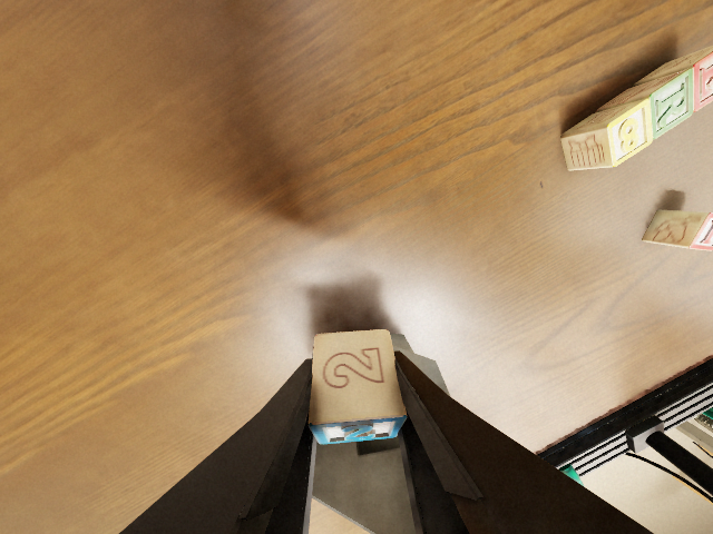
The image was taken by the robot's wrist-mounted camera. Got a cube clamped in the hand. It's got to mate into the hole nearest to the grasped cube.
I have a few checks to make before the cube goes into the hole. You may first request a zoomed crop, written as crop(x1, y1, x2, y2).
crop(230, 314, 450, 534)
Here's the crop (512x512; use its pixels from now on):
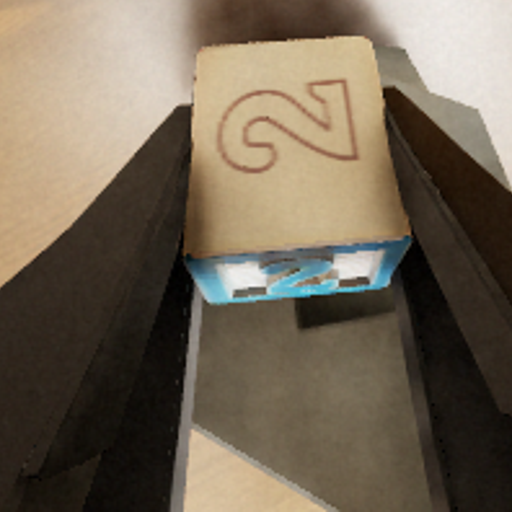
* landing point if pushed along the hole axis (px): (291, 247)
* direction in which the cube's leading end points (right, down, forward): [0.00, 0.74, 0.68]
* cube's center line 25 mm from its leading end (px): (291, 142)
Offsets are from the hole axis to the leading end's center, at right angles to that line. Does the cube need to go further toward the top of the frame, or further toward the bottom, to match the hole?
Further toward the top
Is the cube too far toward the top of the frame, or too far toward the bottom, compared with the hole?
Too far toward the bottom
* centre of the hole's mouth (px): (353, 232)
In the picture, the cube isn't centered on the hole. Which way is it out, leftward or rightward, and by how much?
Leftward, 15 mm
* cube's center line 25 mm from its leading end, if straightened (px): (293, 141)
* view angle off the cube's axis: 17°
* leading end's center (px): (292, 196)
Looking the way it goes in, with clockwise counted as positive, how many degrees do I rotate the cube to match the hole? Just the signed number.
-4
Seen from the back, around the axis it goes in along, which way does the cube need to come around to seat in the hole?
Counterclockwise
